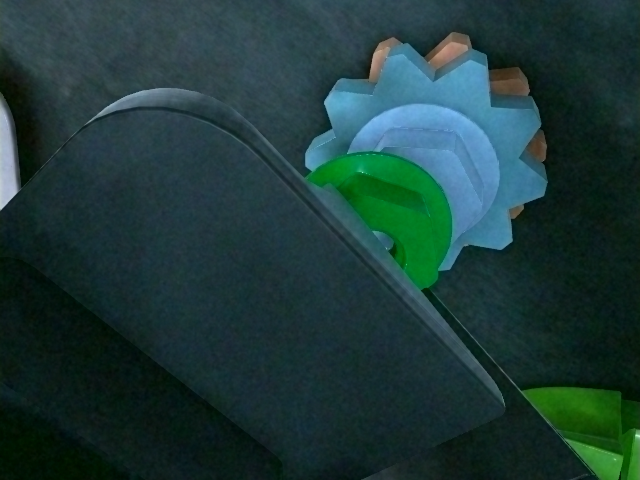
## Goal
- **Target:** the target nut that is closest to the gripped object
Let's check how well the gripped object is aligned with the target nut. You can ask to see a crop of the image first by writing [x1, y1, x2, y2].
[190, 100, 510, 420]
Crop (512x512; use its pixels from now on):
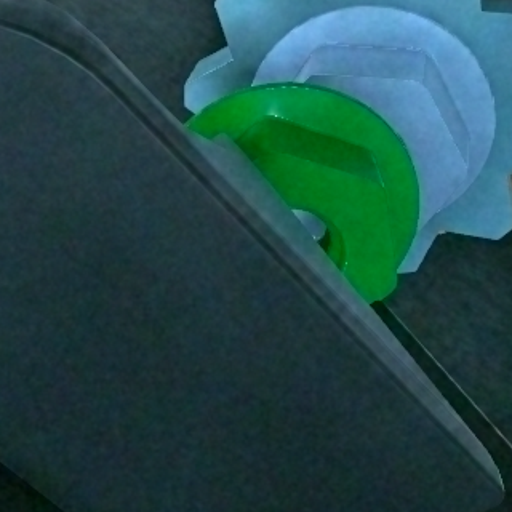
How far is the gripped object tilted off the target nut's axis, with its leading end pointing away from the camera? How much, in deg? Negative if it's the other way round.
7
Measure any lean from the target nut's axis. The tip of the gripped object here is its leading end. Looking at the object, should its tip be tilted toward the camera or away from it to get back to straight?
toward
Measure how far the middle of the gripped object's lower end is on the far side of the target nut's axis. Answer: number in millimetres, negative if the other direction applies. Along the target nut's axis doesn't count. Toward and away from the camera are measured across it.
5.4
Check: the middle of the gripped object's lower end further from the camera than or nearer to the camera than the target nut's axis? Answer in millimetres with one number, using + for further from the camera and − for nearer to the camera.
5.4
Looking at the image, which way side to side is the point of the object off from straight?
Left
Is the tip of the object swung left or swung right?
It's swung left.
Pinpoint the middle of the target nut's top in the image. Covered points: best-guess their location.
[358, 164]
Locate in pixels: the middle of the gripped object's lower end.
[282, 207]
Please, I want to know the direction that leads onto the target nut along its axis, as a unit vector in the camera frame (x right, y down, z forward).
[0.23, -0.54, 0.81]
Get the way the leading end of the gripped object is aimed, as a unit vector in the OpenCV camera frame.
[0.01, -0.47, 0.88]
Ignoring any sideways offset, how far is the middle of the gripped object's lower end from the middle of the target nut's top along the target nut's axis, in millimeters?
6.1 mm
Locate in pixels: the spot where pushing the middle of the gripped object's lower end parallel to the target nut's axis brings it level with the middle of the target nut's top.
[290, 184]
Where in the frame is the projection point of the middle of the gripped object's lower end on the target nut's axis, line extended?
[353, 188]
